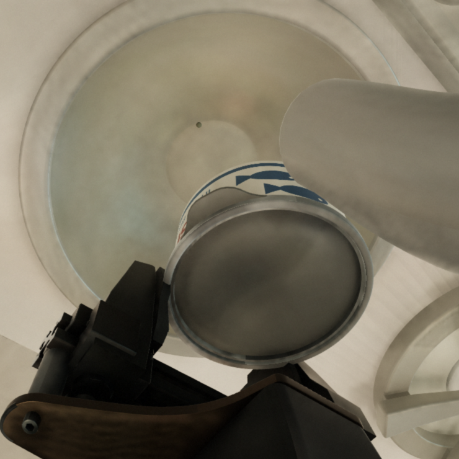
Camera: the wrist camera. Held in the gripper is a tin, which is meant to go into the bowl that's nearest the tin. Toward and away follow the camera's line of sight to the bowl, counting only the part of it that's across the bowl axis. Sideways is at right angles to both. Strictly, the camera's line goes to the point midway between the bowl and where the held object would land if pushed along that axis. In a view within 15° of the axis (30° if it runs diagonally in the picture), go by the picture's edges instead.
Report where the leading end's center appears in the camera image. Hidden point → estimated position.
(259, 239)
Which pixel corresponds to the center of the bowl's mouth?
(229, 203)
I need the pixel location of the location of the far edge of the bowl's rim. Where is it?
(284, 326)
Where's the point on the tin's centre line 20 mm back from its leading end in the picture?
(263, 271)
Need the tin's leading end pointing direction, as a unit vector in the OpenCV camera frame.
[-0.01, -0.53, 0.85]
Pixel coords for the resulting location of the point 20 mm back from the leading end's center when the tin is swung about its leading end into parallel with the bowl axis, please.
(272, 266)
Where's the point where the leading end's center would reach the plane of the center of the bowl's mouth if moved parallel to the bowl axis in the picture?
(246, 212)
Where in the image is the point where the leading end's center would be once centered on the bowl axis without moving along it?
(240, 230)
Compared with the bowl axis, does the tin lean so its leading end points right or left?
right
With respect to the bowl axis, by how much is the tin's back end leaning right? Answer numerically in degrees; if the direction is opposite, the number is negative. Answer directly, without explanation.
-10
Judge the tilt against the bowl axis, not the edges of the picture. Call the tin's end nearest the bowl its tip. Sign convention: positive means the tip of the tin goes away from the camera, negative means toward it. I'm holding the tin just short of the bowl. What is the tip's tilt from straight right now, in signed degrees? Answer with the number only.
-2
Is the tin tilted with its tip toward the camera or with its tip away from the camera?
It's tilted 2° with its tip toward the camera.
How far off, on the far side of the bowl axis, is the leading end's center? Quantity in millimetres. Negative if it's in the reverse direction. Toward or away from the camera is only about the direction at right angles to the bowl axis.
6.8
